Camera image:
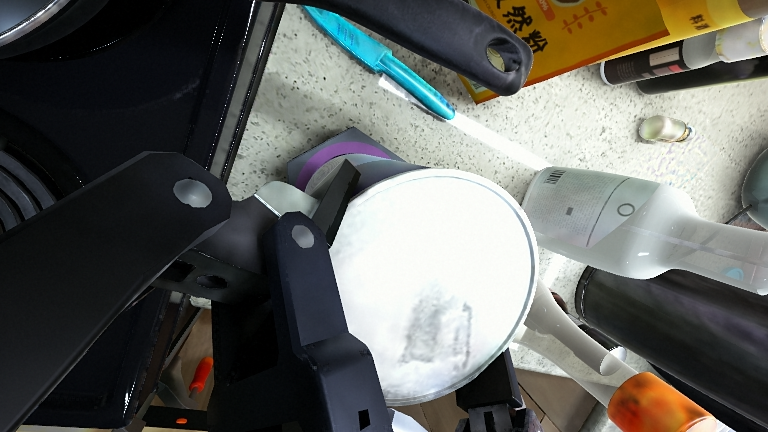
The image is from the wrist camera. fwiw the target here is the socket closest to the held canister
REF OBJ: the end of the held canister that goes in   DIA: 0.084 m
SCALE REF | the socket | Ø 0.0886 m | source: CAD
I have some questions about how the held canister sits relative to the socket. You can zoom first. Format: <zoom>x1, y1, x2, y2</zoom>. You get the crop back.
<zoom>250, 110, 480, 340</zoom>
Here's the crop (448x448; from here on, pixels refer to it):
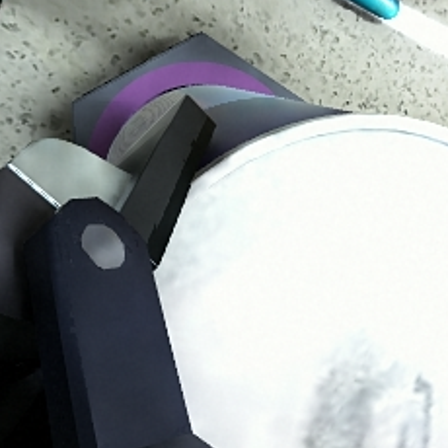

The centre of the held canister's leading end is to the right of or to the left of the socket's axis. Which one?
left

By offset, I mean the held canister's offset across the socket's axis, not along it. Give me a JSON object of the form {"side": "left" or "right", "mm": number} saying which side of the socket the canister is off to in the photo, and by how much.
{"side": "left", "mm": 3.7}

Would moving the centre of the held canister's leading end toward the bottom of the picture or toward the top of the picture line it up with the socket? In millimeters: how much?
down, 3.9 mm

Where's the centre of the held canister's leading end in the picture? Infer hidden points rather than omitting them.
(208, 189)

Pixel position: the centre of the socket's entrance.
(200, 175)

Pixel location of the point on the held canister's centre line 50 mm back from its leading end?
(234, 223)

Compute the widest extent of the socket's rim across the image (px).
177 px

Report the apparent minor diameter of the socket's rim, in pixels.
172 px

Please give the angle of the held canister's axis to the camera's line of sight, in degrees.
16°

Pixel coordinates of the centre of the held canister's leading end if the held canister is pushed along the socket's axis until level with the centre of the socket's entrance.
(192, 168)
